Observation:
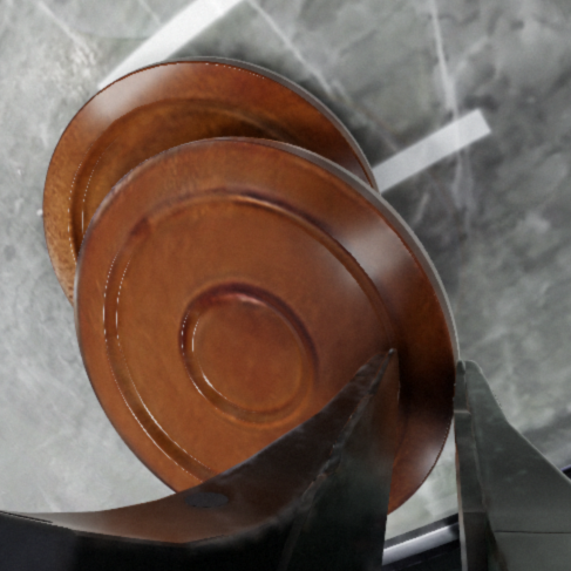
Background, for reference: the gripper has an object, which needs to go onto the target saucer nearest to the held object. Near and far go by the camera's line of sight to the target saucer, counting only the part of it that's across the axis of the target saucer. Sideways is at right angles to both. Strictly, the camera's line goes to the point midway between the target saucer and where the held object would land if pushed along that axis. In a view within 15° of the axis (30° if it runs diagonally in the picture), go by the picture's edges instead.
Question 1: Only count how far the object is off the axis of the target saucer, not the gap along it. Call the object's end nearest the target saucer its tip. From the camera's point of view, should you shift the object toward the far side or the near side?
The near side
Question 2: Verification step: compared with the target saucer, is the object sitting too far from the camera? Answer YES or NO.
YES
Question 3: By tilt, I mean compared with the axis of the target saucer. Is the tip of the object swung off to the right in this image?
Yes.
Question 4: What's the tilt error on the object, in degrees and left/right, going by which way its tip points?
16° right
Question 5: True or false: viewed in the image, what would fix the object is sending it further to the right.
False
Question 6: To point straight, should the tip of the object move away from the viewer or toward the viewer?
toward
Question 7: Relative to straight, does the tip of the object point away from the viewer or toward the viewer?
away
